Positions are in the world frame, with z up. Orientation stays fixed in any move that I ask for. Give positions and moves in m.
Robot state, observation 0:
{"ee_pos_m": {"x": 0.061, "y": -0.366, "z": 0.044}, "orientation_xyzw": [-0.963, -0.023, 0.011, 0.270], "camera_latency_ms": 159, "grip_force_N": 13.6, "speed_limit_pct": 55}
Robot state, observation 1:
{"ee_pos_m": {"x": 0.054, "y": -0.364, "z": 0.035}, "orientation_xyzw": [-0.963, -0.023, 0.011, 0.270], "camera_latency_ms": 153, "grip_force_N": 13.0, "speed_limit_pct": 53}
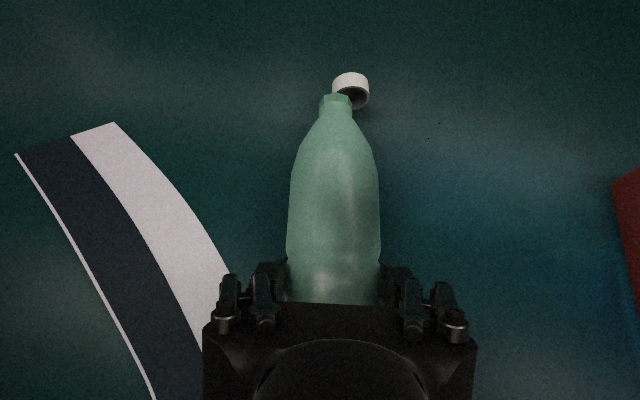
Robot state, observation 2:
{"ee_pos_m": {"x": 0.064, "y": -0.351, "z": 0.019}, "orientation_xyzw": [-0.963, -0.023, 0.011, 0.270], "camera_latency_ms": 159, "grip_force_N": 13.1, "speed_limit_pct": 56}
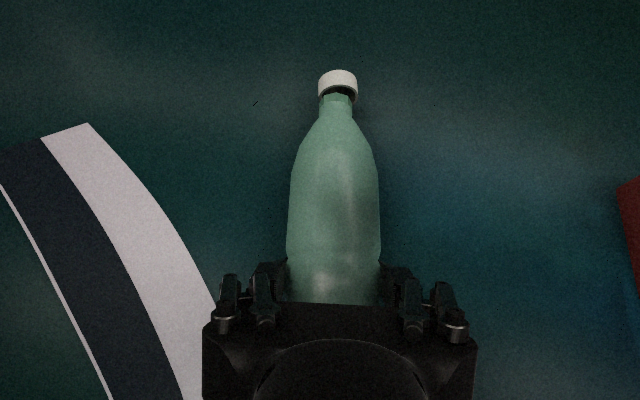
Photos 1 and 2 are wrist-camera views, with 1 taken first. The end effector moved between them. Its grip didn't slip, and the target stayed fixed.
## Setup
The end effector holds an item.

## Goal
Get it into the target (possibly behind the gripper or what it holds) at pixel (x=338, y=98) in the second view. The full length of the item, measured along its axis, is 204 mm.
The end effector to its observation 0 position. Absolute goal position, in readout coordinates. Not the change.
{"x": 0.061, "y": -0.366, "z": 0.044}
